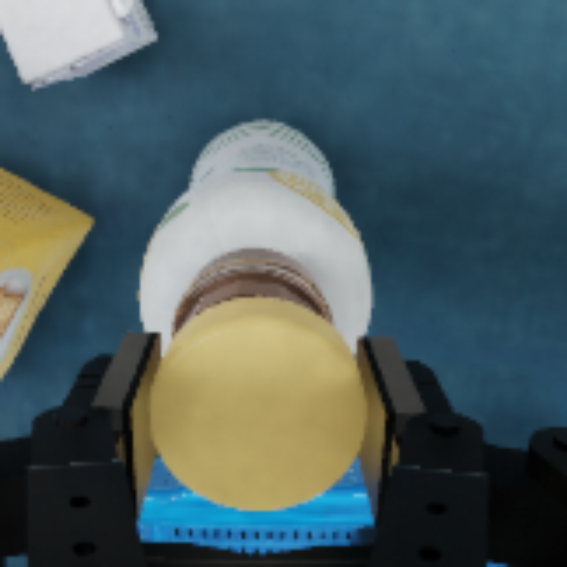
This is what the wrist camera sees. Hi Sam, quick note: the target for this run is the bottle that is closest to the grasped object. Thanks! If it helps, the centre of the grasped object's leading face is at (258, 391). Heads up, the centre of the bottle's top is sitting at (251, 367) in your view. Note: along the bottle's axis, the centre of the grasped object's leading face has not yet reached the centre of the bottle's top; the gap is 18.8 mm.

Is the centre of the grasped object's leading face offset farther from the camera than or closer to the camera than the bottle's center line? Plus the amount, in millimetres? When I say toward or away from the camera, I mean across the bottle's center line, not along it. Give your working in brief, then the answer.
Leading end at (258, 391), bottle at (251, 367)
Gap along the axis ≈ 18.8 mm
Pushed straight on, it lands at (259, 355)
Its miss has a component of 12.9 px closer to the camera
Scale that way ≈ 4.17 px/mm
Offset = 12.9 / 4.17 = 3.1 mm
=> 3.1 mm closer

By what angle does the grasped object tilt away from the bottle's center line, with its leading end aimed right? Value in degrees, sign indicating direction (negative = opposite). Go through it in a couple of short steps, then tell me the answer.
Leading end at (258, 391)
10 mm back along its center line: (257, 414)
If it were straight, that would be at (257, 414)
The difference has a component of 0.2 px left
At about 5.38 px/mm, that's 0.2 / 5.38 = 0.0 mm
Its back end leans asin(0.0 / 10) = 0° that way
=> 0

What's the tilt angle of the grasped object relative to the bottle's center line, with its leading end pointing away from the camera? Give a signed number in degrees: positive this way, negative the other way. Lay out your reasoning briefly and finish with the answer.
If it were straight, the grasped object would be seen about 25° from end-on
It's seen about 25° from end-on
Its back end leans 25 - 25 = 0°
=> 0

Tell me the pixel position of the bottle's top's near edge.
(254, 293)

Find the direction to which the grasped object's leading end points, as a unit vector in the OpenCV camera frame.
[0.00, -0.30, 0.96]

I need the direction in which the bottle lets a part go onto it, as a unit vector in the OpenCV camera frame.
[-0.01, -0.29, 0.96]
